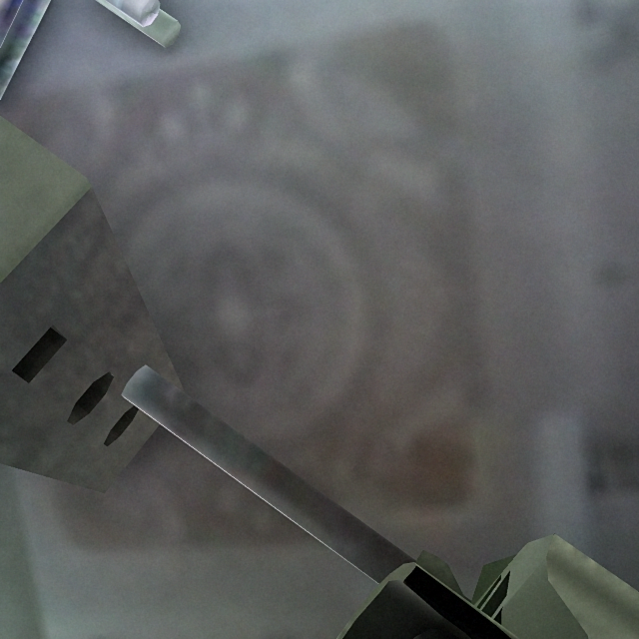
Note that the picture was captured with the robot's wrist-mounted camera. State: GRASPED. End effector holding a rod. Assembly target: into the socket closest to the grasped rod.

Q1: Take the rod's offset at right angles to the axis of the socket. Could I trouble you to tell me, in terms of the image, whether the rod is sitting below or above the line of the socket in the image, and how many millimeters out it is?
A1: Above, 4.7 mm
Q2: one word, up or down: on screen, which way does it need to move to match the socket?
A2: down
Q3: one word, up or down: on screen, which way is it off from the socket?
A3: up
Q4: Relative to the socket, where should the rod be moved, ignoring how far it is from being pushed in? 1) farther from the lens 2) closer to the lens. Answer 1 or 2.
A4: 1
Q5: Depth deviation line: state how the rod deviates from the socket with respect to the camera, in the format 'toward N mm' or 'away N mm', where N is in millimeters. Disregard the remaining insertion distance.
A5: toward 3.1 mm
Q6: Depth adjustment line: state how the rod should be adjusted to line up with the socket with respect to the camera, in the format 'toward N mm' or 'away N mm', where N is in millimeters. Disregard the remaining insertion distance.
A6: away 3.1 mm
